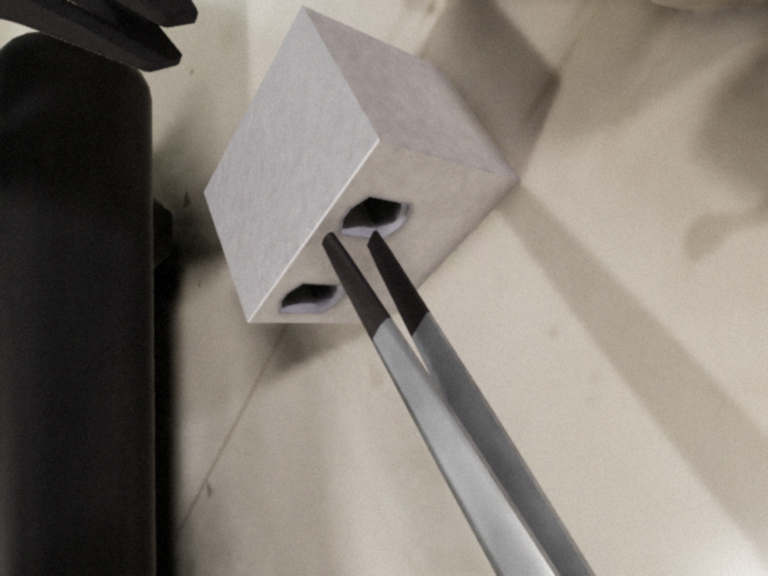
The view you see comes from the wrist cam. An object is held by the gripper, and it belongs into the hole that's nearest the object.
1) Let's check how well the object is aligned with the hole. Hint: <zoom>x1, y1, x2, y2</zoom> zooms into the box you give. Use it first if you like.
<zoom>170, 100, 470, 400</zoom>
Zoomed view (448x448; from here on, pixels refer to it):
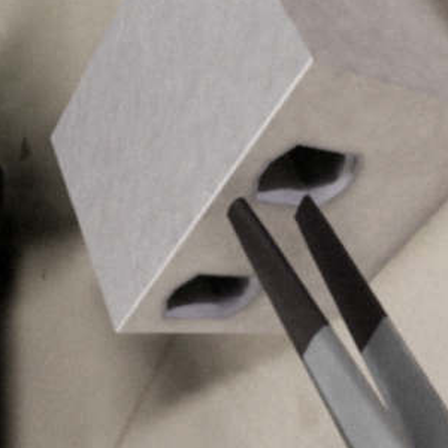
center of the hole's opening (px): (307, 177)
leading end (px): (269, 207)
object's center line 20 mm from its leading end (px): (318, 292)
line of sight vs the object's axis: 52°
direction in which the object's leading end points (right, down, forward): [-0.43, -0.73, 0.53]
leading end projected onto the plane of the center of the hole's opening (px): (261, 190)
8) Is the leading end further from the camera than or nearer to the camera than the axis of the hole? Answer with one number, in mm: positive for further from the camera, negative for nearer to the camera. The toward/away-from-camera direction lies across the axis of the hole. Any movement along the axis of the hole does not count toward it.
-3
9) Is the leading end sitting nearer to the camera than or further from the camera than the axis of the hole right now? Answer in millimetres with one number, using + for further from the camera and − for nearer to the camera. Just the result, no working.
-3
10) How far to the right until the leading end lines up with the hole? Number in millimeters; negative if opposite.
8
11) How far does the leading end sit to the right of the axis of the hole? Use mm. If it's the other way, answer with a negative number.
-8
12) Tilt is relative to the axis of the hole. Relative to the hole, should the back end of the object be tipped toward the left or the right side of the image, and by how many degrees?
Toward the left side, 3 degrees
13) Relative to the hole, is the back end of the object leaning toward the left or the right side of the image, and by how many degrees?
Toward the right side, 3 degrees
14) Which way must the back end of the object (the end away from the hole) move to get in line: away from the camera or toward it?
Away from the camera
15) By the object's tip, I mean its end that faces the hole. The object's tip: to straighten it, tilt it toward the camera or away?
Toward, by 4°.
